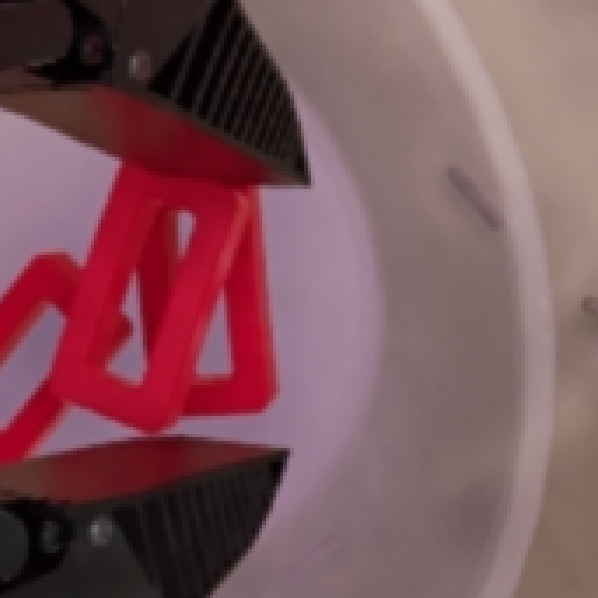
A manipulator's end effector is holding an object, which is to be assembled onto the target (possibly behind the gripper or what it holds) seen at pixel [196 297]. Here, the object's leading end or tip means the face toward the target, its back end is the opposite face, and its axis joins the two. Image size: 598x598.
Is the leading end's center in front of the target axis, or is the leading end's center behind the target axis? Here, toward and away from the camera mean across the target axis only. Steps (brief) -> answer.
Leading end at [156, 295], target at [196, 297]
Gap along the axis ≈ 3.6 mm
Pushed straight on, it lands at [162, 293]
Its miss has a component of 30.8 px away from the viewer
Scale that way ≈ 4.92 px/mm
Offset = 30.8 / 4.92 = 6.3 mm
Final answer: Behind
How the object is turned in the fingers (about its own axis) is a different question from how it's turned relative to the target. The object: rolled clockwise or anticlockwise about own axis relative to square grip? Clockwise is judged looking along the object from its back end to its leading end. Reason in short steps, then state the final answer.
Across its leading end, its midline runs from [119, 412] to [198, 178]
Square in the fingers, that would run from [148, 419] to [168, 172]
So it's rolled about 15° clockwise
Final answer: Clockwise
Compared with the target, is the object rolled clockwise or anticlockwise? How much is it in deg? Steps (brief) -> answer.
Across its leading end, its midline runs from [119, 412] to [198, 178]
Matched to the target, that would run from [165, 420] to [151, 172]
So it's rolled about 24° clockwise
Final answer: 24° clockwise
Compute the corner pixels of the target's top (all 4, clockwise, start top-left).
[125, 179], [247, 167], [270, 414], [151, 421]
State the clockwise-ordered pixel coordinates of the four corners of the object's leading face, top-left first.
[142, 158], [255, 200], [175, 435], [64, 389]
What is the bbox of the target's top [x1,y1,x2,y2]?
[125, 167, 270, 421]
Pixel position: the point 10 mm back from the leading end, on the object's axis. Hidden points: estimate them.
[140, 293]
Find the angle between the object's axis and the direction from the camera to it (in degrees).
17
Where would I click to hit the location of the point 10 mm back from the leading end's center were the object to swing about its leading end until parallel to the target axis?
[139, 301]
